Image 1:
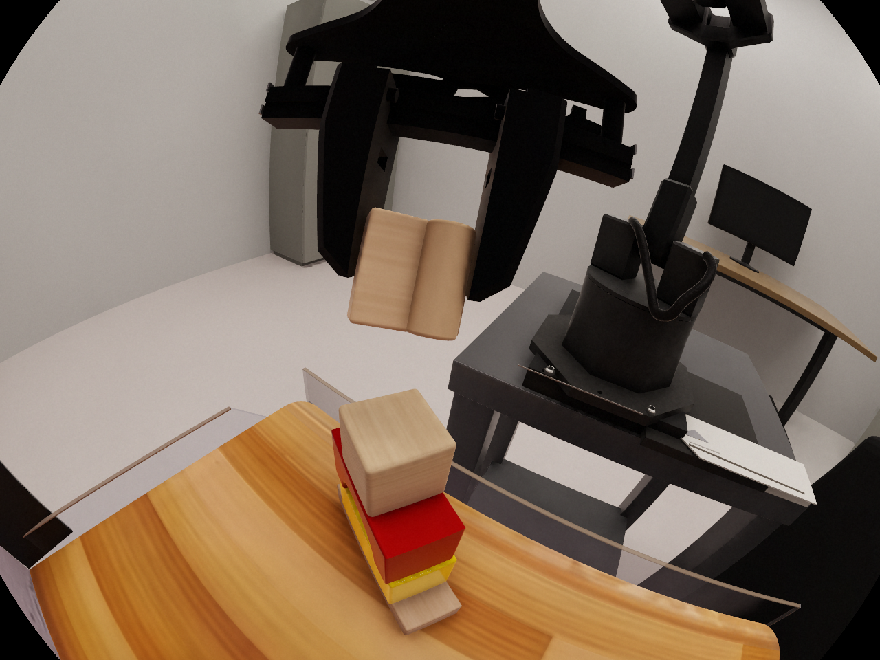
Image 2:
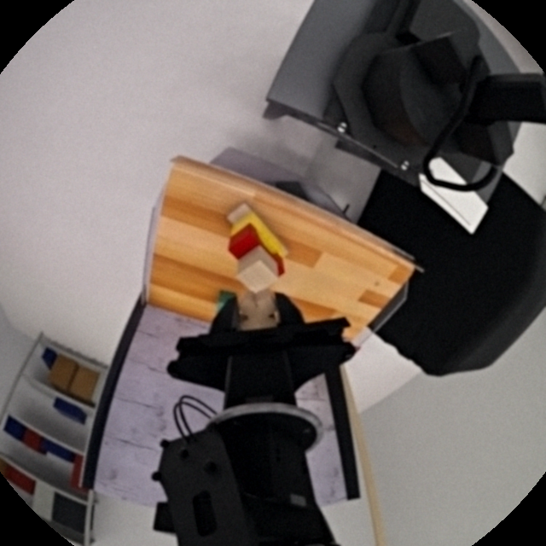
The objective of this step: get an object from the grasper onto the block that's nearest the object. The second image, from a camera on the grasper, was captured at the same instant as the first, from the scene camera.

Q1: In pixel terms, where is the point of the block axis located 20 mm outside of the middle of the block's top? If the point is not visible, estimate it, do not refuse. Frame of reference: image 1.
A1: (399, 373)
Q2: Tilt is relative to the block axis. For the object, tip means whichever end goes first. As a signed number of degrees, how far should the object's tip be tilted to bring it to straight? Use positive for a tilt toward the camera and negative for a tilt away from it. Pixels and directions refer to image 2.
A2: +25.7°
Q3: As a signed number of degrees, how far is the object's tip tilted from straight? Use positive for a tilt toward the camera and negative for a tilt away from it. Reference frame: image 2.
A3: -25.7°
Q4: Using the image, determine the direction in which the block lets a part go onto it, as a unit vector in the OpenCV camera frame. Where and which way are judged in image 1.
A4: [-0.14, 0.86, 0.50]
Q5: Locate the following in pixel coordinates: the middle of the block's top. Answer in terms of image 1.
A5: (395, 423)
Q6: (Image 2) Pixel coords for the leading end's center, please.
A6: (257, 304)
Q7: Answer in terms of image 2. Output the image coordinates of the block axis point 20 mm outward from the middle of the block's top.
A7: (257, 293)
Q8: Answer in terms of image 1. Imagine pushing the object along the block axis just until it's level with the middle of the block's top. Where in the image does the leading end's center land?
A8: (395, 422)
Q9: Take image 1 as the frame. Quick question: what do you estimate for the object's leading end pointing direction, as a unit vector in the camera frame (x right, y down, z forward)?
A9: [-0.19, 0.98, 0.08]
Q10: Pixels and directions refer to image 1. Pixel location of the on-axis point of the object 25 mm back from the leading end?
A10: (422, 231)
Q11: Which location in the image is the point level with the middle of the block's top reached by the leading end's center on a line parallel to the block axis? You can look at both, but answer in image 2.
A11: (257, 278)
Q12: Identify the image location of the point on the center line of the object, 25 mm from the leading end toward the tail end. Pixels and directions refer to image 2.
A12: (257, 315)
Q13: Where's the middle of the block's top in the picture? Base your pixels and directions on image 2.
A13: (257, 278)
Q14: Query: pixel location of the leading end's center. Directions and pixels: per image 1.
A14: (403, 327)
